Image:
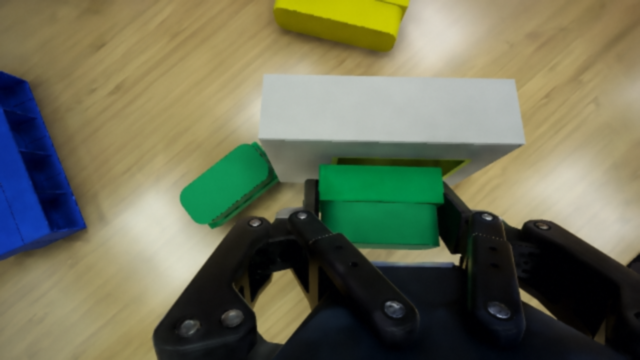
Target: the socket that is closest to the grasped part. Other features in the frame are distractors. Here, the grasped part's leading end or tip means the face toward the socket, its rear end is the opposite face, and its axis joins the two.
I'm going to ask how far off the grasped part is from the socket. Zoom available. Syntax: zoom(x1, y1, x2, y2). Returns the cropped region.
zoom(160, 40, 480, 360)
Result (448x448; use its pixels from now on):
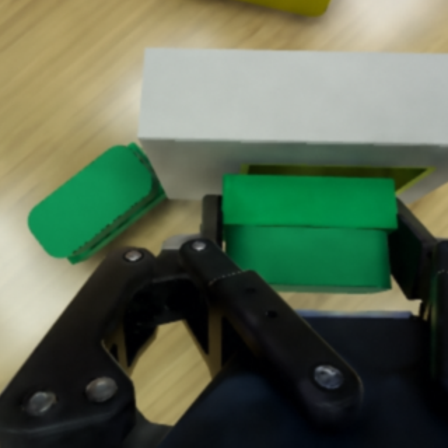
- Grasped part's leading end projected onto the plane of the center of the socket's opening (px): (300, 176)
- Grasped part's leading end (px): (301, 189)
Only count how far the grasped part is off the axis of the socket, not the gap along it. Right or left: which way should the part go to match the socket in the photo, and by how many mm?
Right, 10.7 mm
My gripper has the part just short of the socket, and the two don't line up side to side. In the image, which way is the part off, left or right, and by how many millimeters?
Left, 10.7 mm
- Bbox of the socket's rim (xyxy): [244, 164, 428, 194]
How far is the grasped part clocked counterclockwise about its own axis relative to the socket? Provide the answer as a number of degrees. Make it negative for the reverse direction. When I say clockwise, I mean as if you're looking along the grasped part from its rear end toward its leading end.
0
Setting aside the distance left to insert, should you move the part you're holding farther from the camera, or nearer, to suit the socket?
Farther
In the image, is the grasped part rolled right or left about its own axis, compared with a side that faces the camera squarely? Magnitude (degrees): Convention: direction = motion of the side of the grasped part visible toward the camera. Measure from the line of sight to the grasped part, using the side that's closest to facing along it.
11 deg right
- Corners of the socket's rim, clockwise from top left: (249, 164), (428, 168), (392, 194), (244, 191)
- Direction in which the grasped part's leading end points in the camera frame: [0.03, -0.95, 0.31]
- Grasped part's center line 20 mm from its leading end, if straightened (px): (302, 239)
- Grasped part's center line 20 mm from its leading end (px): (302, 238)
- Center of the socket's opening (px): (327, 180)
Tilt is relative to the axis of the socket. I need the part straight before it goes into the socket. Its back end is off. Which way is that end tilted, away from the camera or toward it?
Toward the camera.
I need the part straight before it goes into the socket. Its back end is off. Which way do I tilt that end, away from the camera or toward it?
Away from the camera.
